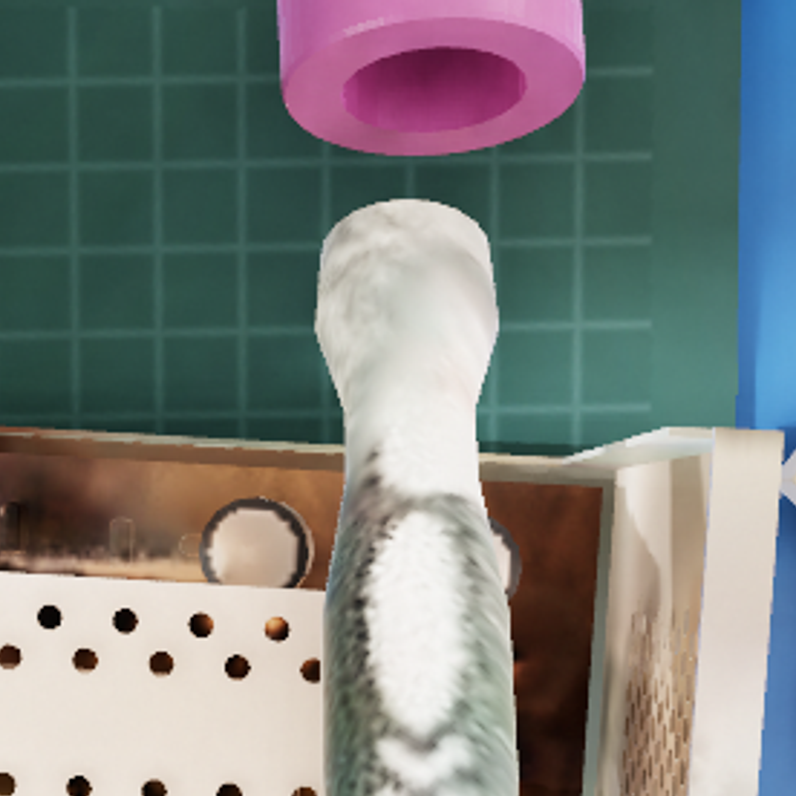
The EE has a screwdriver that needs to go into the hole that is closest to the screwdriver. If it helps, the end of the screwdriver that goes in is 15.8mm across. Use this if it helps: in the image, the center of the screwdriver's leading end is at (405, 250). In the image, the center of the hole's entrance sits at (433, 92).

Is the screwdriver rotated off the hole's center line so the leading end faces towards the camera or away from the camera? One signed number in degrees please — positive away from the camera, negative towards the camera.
18

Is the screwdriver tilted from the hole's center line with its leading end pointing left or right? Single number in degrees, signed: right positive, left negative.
1
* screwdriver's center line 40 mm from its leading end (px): (414, 654)
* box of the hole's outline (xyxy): [340, 47, 527, 132]
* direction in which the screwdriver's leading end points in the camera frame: [-0.01, -0.90, 0.44]
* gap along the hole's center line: 14.7 mm
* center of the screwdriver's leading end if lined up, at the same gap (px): (442, 247)
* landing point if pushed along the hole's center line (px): (396, 95)
